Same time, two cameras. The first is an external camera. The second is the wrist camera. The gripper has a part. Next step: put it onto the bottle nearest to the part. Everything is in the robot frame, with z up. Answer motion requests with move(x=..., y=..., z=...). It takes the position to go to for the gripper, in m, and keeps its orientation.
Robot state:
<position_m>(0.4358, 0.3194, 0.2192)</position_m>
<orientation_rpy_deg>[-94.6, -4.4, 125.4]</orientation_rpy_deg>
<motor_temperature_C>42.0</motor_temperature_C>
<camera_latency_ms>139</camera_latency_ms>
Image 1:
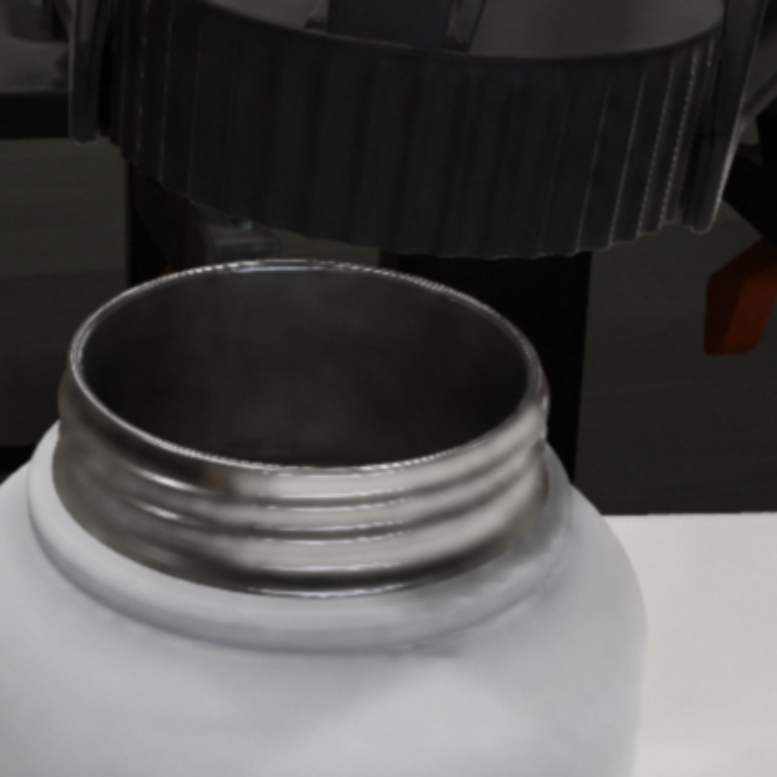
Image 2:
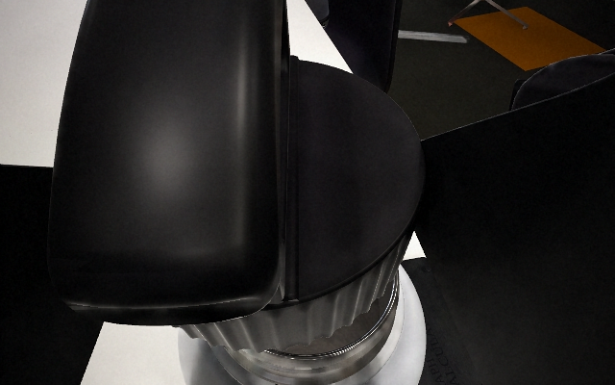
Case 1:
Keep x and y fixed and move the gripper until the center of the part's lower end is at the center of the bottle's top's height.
move(x=0.4358, y=0.3194, z=0.1925)
